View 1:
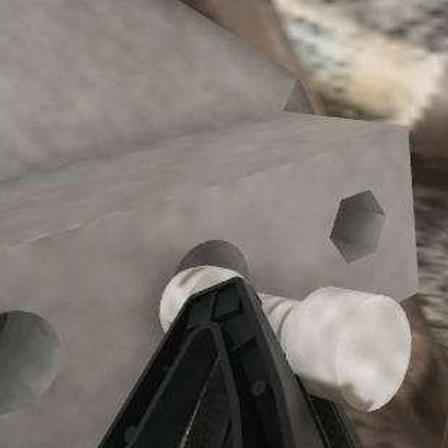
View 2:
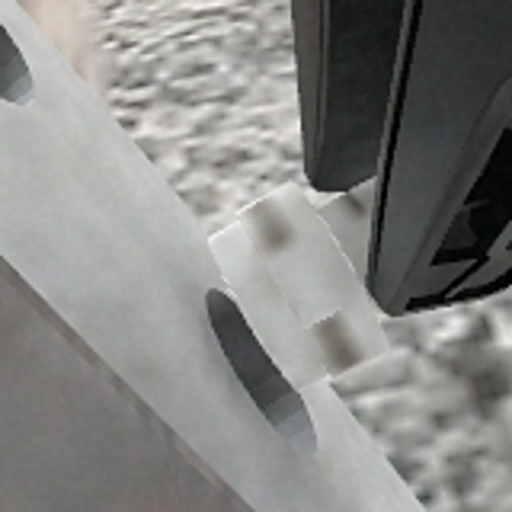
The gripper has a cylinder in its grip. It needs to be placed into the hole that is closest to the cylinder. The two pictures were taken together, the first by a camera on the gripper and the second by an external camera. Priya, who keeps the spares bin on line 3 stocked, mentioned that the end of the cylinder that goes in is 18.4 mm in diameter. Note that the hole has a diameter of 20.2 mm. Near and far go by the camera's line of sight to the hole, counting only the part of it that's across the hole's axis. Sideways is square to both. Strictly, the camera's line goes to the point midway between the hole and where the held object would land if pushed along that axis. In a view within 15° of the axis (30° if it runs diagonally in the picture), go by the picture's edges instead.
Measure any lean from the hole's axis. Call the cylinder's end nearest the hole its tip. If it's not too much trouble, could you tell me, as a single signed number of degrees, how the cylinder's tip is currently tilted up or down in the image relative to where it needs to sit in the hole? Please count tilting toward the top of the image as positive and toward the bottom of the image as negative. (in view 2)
+2°
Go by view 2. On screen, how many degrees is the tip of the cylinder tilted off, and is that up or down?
2°, up
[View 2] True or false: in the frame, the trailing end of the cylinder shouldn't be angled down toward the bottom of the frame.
True
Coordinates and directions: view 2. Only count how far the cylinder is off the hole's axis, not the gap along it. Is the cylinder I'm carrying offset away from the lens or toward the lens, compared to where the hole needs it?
It's offset toward the lens.
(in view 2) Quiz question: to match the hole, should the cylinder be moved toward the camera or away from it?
Away from it
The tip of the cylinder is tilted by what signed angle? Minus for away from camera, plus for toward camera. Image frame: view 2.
+8°
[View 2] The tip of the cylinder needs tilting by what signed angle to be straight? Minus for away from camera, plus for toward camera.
-8°
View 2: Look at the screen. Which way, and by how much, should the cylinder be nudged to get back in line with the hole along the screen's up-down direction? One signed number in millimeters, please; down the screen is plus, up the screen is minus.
+5.2 mm
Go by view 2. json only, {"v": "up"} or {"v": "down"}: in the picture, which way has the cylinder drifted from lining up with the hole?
{"v": "up"}
